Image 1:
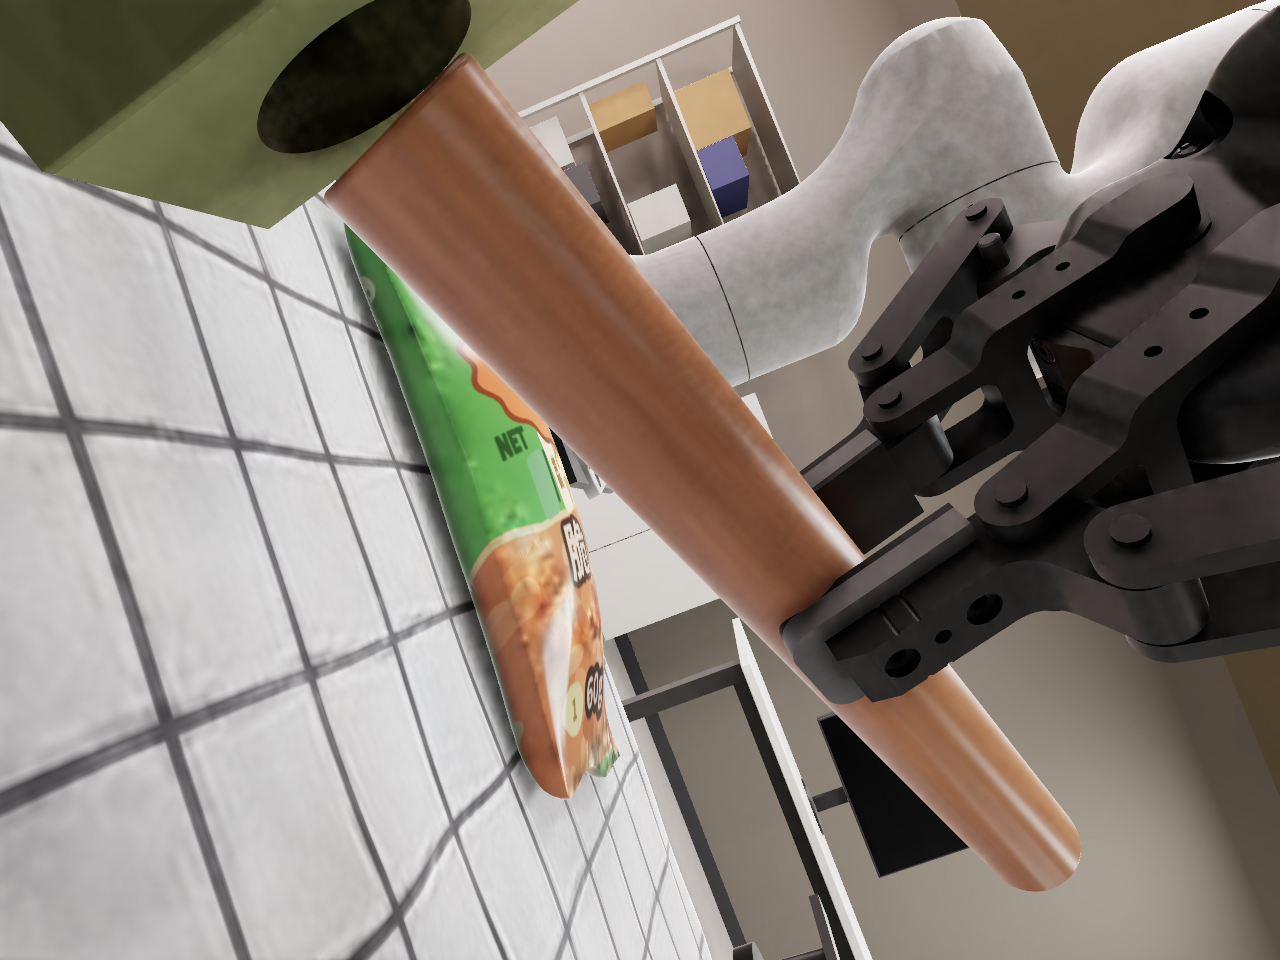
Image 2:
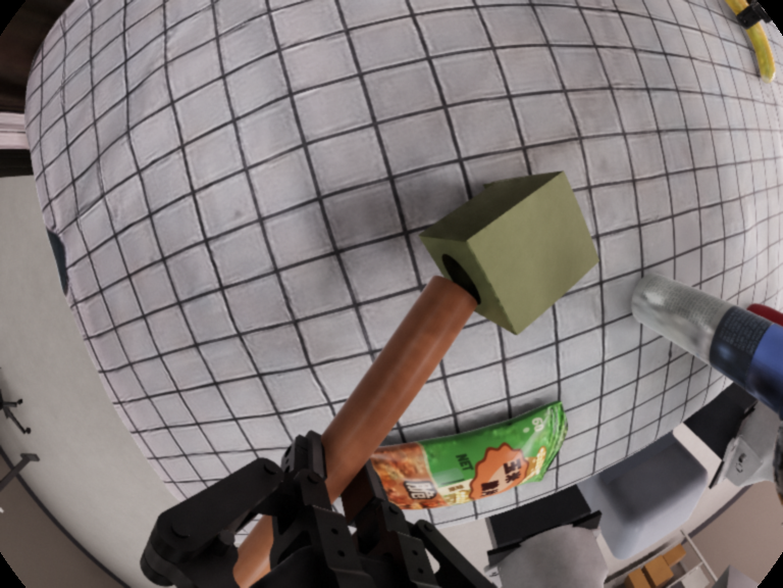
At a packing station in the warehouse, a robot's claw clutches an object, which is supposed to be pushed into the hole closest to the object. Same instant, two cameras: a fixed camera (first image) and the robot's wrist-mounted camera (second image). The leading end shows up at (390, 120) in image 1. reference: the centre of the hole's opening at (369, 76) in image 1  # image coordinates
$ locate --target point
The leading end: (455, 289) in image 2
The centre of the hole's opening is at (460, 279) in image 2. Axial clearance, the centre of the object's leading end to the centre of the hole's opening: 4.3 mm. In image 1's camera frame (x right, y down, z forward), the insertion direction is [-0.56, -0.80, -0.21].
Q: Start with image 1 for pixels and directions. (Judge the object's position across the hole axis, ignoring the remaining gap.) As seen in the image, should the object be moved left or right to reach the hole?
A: Right
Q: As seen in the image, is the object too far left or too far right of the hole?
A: Too far left
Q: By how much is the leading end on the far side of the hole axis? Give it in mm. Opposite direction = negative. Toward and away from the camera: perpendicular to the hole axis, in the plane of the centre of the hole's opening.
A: +3.1
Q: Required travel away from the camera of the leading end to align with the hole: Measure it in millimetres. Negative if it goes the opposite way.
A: -3.1
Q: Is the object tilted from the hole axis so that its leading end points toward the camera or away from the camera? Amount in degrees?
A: toward, 18.0°
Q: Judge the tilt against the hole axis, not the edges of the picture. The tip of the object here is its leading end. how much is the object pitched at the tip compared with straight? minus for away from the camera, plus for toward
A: +18.0°
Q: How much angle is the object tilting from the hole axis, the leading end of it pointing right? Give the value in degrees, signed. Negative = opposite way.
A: -7.6
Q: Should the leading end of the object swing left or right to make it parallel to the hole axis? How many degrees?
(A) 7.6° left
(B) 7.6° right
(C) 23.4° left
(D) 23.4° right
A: B
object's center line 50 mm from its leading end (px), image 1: (632, 393)
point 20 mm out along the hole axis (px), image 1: (470, 222)
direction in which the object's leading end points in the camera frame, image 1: [-0.60, -0.63, -0.50]
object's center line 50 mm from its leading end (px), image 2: (396, 375)
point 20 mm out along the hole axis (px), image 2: (427, 304)
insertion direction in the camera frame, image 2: [0.81, -0.58, 0.06]
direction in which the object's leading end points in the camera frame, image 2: [0.57, -0.82, 0.07]
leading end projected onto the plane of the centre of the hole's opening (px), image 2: (462, 284)
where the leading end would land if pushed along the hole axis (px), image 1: (368, 89)
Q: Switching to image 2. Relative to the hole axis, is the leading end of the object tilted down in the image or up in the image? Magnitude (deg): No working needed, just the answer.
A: up, 19.4°
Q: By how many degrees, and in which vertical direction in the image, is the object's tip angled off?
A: 19.4° up
